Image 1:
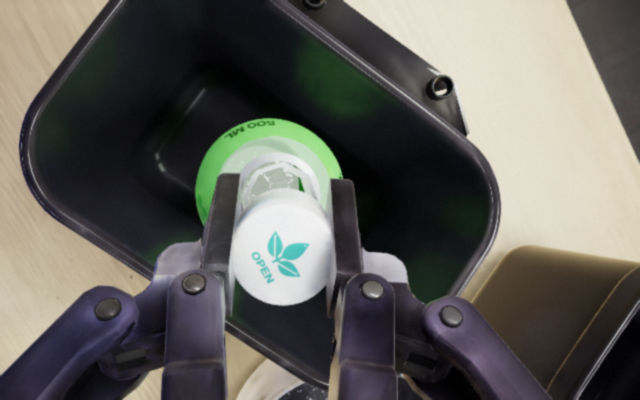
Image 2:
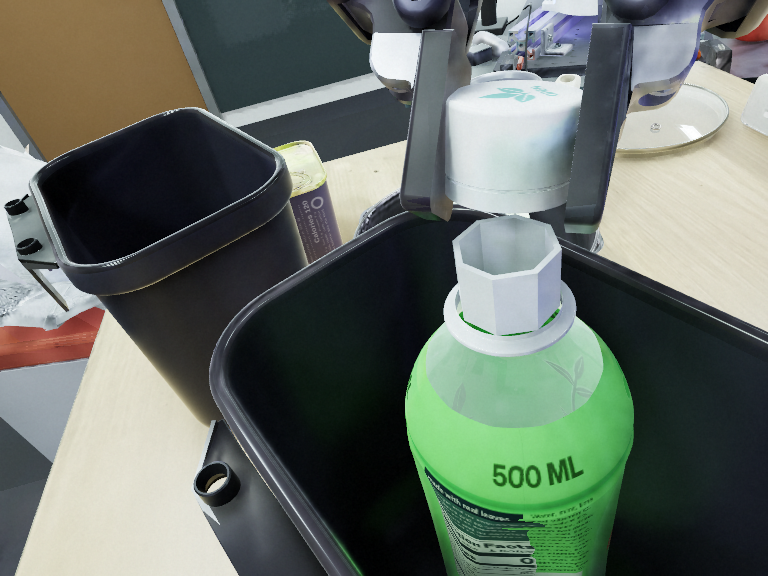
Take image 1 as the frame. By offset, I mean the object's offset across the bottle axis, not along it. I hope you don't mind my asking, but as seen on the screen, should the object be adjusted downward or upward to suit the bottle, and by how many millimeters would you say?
Upward, 11 mm

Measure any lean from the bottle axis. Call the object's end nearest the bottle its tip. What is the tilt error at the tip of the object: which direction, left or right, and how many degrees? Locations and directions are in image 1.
Right, 4.5°

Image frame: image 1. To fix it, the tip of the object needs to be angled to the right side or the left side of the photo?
It needs to be angled to the left side.

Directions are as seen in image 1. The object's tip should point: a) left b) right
a

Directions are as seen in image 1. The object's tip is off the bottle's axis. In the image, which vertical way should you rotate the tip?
Down

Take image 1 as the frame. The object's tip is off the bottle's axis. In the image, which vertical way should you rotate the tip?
Down

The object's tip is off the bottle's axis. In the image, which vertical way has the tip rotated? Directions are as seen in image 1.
Up
